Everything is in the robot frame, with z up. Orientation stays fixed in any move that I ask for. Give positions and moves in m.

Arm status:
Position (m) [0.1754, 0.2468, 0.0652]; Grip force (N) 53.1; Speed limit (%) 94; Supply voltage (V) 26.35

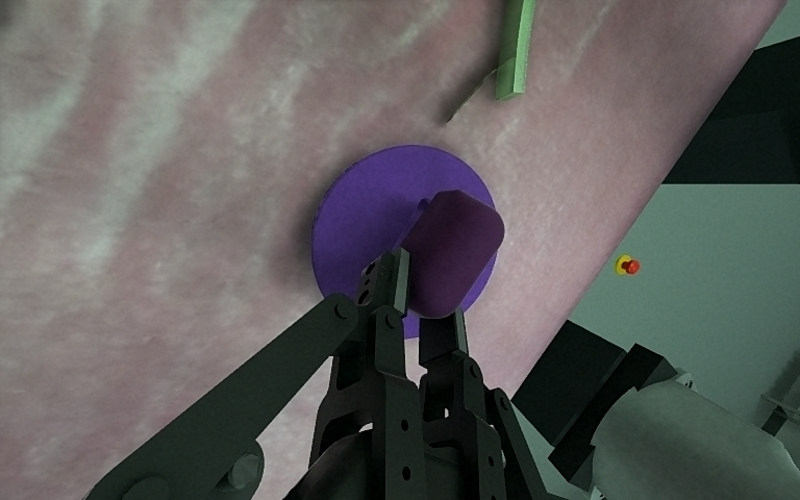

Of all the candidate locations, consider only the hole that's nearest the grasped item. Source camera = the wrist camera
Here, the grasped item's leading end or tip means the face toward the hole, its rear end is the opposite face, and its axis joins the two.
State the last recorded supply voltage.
26.35 V
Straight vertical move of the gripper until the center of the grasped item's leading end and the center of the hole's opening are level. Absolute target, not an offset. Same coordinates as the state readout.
[0.1754, 0.2468, 0.0399]
